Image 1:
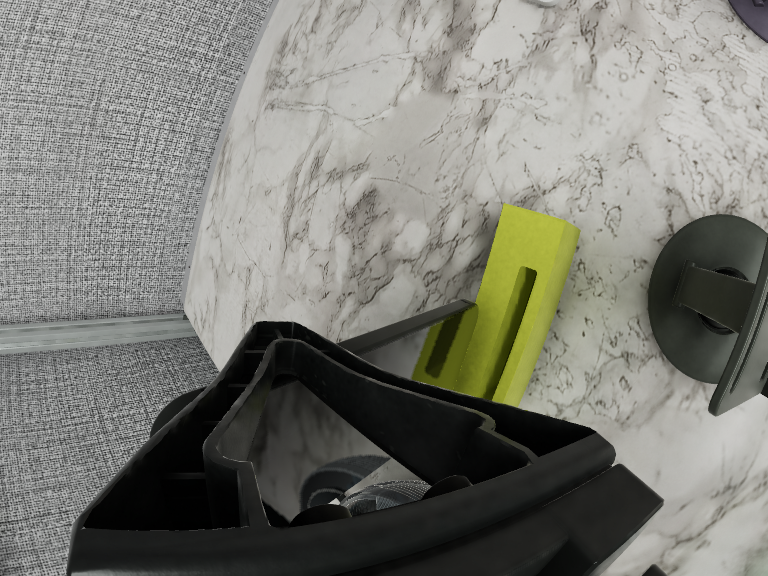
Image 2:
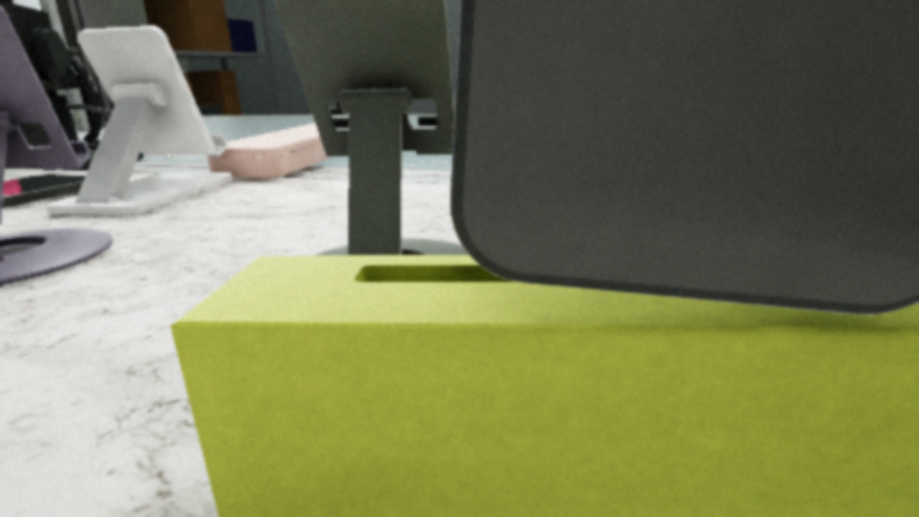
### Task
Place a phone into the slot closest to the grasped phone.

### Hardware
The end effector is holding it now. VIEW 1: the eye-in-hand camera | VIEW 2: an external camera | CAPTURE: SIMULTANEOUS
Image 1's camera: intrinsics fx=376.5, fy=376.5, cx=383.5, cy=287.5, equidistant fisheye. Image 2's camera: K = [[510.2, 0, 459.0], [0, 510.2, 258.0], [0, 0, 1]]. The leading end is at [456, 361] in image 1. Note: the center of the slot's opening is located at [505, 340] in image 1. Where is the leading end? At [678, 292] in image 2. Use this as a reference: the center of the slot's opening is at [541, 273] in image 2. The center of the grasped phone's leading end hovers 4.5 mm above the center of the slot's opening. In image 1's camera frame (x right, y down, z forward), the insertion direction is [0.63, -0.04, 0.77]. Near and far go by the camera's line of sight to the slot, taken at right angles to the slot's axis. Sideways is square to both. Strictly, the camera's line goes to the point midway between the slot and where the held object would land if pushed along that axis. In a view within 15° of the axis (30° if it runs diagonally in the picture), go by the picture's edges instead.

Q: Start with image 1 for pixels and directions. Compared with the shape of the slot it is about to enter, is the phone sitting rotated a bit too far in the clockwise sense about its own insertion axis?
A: Yes
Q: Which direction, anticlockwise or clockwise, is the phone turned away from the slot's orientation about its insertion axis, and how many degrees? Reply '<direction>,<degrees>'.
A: clockwise,2
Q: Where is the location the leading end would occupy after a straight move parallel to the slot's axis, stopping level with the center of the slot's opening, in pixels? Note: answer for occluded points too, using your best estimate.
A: [460, 359]
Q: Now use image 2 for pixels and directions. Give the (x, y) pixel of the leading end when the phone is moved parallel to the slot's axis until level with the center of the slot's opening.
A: [674, 318]
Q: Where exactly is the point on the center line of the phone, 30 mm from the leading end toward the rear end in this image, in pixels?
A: [720, 85]
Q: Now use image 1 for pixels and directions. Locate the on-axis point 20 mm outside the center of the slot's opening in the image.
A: [488, 347]
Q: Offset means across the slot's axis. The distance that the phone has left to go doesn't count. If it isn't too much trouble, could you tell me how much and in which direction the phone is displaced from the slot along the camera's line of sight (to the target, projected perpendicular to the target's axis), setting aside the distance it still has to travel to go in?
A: 27.0 mm away from the camera
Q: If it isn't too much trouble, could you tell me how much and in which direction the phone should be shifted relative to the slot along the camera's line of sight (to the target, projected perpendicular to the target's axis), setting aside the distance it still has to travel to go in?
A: 27.0 mm toward the camera
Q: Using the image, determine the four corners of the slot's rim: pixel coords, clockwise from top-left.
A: [520, 264], [538, 271], [488, 408], [473, 399]
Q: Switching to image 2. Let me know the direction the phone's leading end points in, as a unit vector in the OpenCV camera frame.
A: [-0.06, 0.95, 0.30]
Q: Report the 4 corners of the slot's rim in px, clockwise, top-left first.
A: [363, 264], [725, 264], [747, 282], [351, 282]
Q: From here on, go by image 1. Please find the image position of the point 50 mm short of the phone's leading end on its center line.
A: [399, 397]
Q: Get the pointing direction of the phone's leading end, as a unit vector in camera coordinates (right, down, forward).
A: [0.61, -0.14, 0.78]
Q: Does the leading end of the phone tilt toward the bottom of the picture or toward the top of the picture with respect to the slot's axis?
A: Up
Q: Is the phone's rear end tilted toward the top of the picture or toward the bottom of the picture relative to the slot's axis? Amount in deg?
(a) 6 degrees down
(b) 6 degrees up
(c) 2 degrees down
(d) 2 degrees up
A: a
